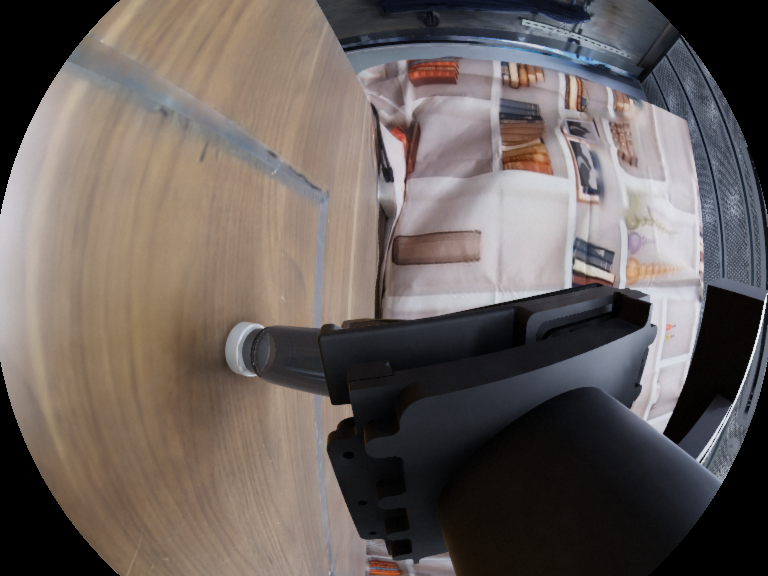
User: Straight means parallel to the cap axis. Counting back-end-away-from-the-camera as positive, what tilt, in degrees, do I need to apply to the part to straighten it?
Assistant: 9 degrees
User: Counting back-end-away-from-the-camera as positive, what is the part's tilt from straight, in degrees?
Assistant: -9 degrees
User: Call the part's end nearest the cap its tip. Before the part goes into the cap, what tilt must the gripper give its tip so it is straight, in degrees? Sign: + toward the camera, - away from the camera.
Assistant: +9°
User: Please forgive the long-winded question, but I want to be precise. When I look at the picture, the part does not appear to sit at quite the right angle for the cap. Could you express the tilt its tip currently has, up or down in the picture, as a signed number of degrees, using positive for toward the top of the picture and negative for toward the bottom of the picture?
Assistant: -2°
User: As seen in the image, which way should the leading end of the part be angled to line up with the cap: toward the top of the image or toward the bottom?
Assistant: top
